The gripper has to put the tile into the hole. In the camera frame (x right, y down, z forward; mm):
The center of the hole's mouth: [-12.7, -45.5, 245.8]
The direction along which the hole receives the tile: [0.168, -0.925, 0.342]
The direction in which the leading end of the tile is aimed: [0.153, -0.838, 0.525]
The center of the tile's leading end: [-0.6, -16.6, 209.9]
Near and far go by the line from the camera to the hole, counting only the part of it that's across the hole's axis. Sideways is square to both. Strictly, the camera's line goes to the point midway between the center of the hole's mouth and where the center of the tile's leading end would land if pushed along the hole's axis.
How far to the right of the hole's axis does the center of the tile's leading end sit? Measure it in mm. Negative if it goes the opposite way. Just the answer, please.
+16

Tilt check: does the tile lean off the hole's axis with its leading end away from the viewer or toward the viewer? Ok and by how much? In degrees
Away, 12 deg

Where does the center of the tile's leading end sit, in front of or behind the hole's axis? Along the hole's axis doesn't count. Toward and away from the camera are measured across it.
In front
